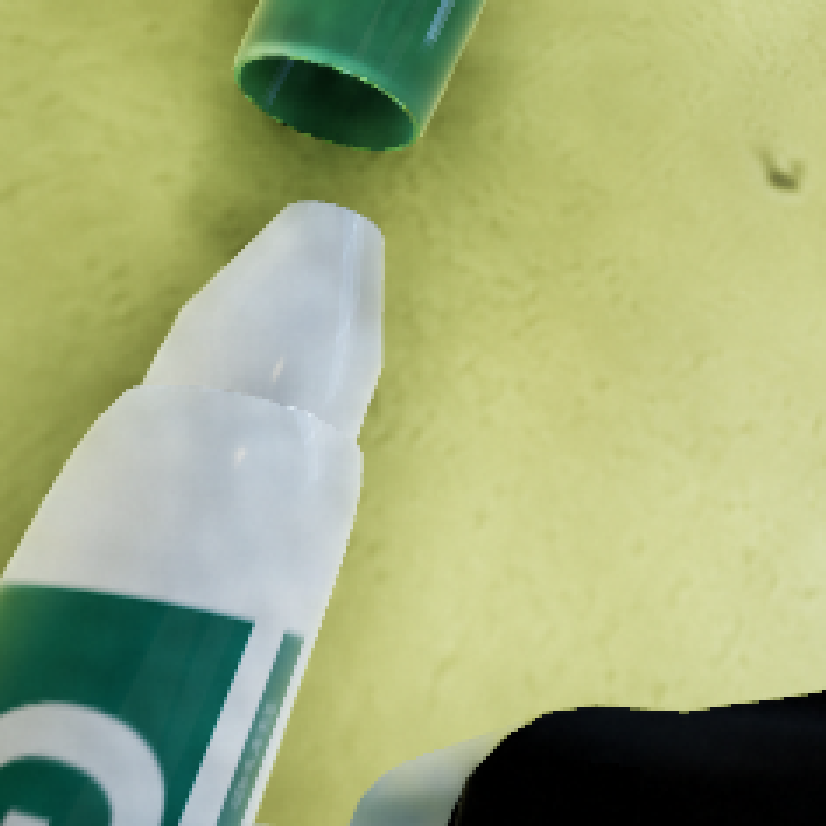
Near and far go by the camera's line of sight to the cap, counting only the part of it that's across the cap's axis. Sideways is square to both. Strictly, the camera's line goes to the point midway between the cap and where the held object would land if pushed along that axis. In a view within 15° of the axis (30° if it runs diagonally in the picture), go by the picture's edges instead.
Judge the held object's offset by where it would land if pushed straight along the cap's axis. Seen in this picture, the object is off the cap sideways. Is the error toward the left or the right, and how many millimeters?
Toward the right, 4.1 mm
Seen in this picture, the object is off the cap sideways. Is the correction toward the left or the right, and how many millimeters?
Toward the left, 4.1 mm
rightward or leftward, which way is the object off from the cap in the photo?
rightward
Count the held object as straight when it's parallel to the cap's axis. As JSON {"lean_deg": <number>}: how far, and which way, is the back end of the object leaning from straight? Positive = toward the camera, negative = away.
{"lean_deg": 9.5}
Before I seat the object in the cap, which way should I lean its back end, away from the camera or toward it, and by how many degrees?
Away from the camera, by 9.5 degrees.
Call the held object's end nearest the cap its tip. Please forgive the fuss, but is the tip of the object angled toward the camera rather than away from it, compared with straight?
No
